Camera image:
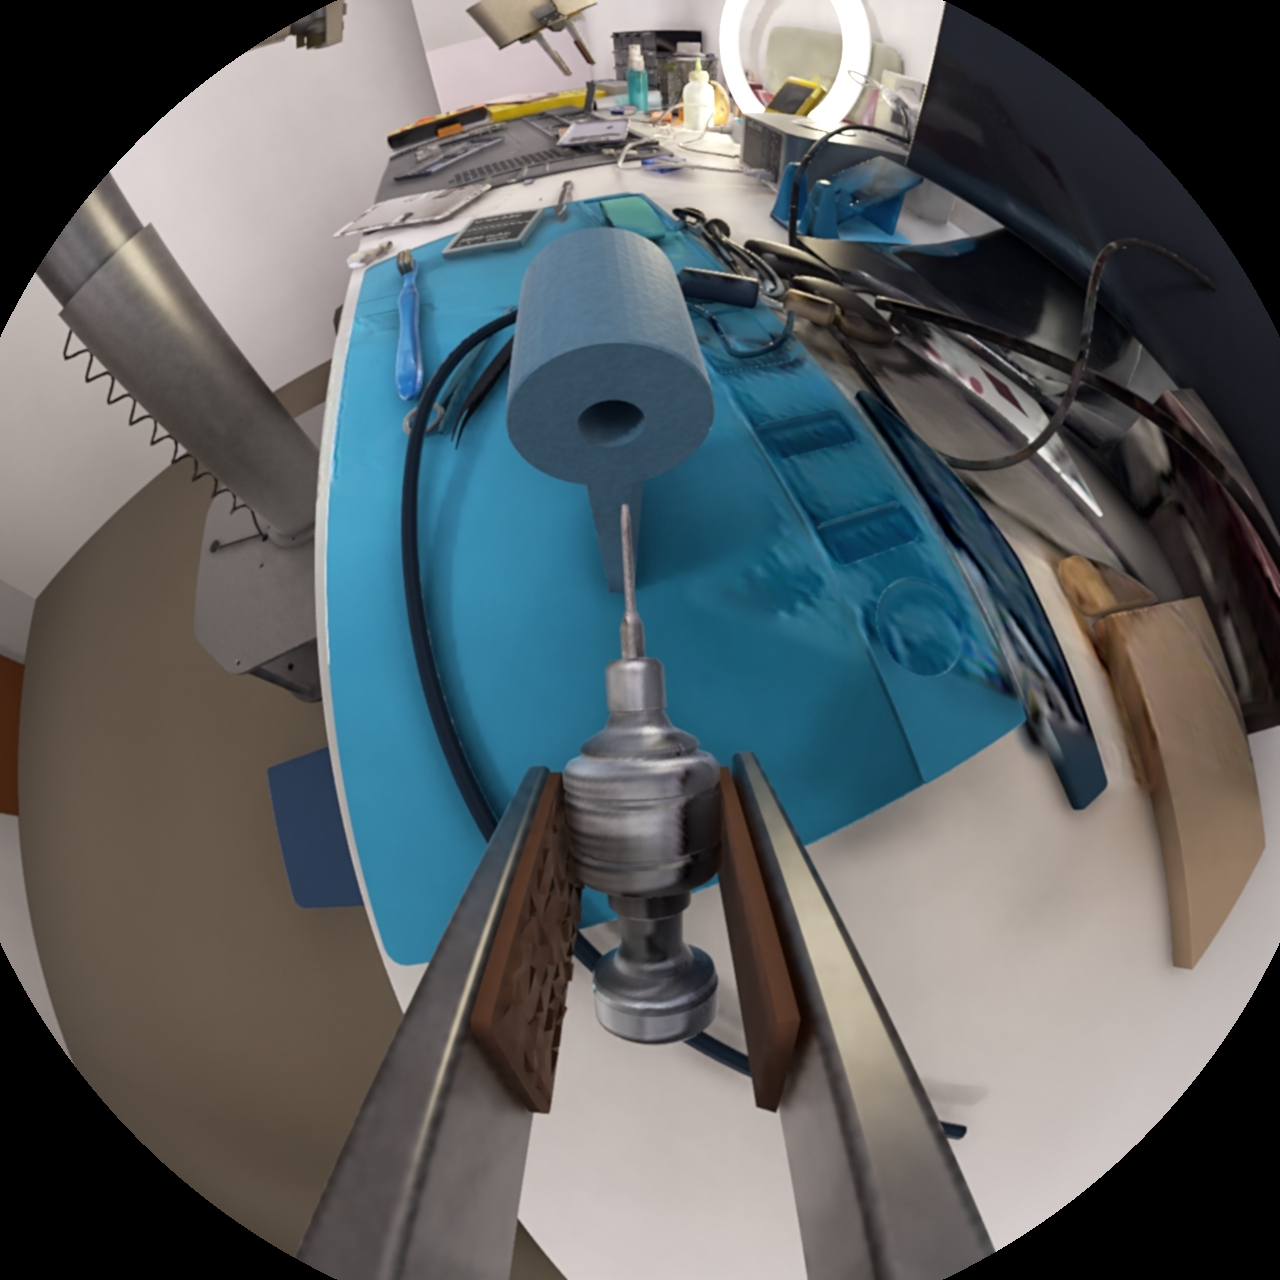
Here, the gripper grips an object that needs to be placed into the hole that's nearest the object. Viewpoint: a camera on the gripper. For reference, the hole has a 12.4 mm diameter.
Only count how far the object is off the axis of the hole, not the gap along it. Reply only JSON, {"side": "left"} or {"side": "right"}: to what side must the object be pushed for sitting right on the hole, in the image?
{"side": "left"}
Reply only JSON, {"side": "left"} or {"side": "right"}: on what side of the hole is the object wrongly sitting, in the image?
{"side": "right"}
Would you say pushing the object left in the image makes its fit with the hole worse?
No
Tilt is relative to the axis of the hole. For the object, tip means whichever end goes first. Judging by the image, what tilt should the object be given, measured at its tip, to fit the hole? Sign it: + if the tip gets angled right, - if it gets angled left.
-2°
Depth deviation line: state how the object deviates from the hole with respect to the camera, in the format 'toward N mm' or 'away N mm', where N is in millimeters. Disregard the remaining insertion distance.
away 4 mm
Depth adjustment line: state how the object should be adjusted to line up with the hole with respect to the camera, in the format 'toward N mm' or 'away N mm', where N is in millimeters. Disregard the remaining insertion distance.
toward 4 mm
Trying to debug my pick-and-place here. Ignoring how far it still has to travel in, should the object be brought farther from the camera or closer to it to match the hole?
Closer
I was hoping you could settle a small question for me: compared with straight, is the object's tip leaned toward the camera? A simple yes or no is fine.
Yes
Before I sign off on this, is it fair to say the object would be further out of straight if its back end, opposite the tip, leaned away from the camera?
Yes
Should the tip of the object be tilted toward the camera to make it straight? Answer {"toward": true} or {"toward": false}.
{"toward": false}
